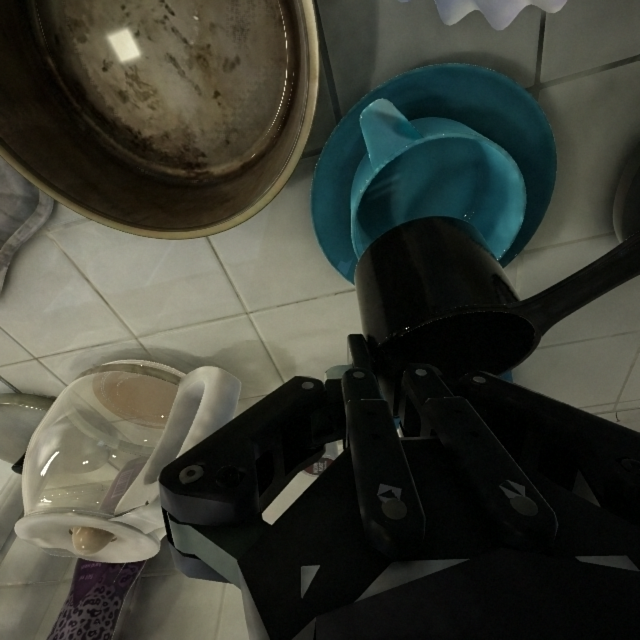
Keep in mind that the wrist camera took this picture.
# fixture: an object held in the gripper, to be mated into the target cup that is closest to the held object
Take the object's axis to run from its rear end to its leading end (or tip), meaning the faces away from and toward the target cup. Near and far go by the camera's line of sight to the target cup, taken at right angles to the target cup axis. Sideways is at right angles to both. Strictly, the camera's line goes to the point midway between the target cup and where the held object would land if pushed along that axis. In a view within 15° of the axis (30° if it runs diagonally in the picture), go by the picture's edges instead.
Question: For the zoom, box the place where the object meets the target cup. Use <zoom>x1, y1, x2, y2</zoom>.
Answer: <zoom>190, 80, 570, 460</zoom>
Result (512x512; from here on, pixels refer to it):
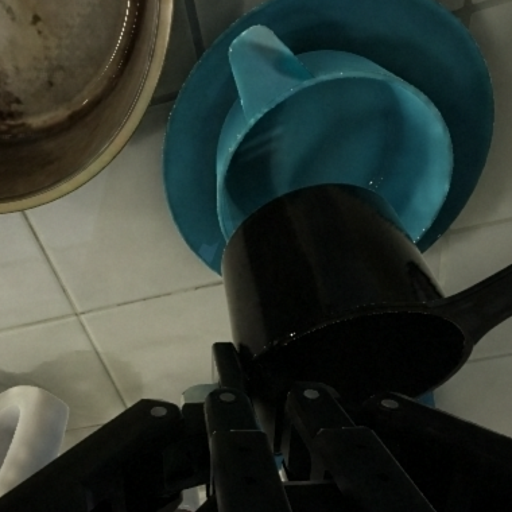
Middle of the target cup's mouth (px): [331, 196]
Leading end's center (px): [305, 249]
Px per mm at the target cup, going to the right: 2.6
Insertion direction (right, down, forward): [0.01, -0.66, 0.75]
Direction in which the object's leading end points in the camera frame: [-0.10, -0.80, 0.59]
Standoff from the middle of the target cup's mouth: 15 mm
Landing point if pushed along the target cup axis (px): [298, 230]

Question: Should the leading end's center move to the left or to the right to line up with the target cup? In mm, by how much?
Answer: Right, 17 mm

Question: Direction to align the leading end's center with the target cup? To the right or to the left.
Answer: Right

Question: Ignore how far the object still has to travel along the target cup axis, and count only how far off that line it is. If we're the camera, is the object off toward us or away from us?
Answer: away from us

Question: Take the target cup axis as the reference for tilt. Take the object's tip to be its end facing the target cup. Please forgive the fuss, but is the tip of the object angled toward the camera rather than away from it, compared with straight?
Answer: Yes

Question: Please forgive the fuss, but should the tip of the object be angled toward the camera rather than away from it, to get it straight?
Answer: No
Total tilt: 14.0°
